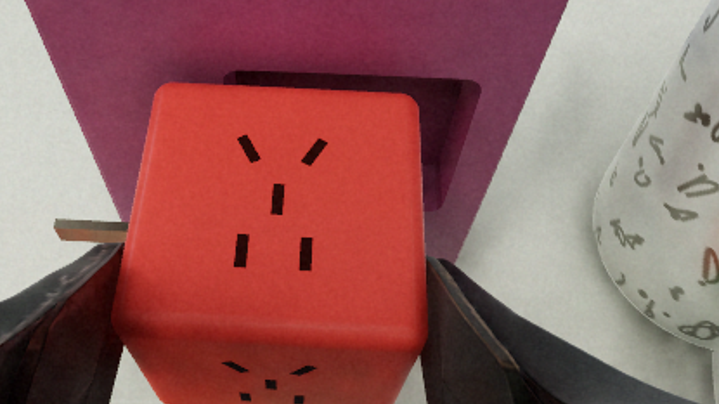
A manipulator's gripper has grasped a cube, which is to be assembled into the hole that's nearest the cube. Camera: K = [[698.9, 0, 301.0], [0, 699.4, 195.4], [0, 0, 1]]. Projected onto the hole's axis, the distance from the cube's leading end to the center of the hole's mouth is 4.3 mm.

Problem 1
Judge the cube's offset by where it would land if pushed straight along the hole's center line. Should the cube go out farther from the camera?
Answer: Yes
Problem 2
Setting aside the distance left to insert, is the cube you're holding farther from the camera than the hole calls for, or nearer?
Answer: Nearer
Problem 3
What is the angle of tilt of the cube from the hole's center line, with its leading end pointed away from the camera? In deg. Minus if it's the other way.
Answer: -1
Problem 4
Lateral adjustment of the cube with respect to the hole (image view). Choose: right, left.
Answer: Right
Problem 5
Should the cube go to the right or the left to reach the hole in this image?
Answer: The right
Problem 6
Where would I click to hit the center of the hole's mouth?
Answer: [345, 150]
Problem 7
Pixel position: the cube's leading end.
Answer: [287, 152]
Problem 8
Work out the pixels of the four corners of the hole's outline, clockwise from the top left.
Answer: [221, 69], [485, 79], [440, 212], [239, 203]
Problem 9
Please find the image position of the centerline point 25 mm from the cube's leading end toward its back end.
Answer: [281, 237]
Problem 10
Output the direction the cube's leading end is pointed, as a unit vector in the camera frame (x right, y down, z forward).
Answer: [0.05, -0.86, 0.50]
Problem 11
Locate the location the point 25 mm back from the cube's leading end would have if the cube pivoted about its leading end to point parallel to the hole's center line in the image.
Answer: [281, 236]
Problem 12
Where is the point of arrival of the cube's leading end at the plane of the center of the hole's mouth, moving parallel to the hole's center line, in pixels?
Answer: [288, 139]
